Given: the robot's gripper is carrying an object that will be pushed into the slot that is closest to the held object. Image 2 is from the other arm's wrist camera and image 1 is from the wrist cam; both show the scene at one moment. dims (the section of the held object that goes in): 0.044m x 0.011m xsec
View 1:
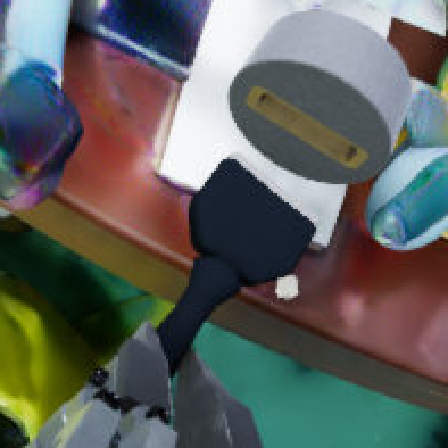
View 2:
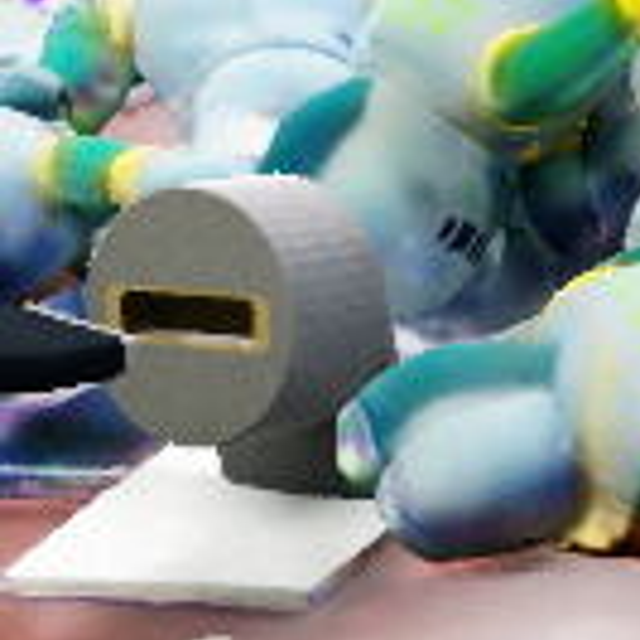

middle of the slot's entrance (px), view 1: (306, 128)
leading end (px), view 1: (274, 188)
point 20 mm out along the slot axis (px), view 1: (287, 164)
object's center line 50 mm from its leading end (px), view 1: (202, 294)
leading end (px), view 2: (81, 336)
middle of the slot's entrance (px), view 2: (186, 318)
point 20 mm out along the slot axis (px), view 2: (122, 329)
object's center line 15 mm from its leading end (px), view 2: (25, 347)
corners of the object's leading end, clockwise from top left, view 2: (25, 302), (140, 337), (138, 371), (23, 336)
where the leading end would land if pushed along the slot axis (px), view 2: (186, 317)
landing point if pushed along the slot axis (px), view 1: (306, 128)
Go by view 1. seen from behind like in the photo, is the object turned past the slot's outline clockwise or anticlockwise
clockwise
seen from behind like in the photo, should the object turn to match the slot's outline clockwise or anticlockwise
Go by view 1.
anticlockwise
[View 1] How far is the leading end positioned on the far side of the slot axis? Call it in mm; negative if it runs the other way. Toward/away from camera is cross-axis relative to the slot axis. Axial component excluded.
-0.1
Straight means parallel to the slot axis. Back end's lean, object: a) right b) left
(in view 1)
b
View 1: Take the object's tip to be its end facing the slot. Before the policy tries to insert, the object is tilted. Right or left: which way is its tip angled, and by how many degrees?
Right, 4 degrees
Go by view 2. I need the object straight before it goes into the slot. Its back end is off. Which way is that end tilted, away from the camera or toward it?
Away from the camera.
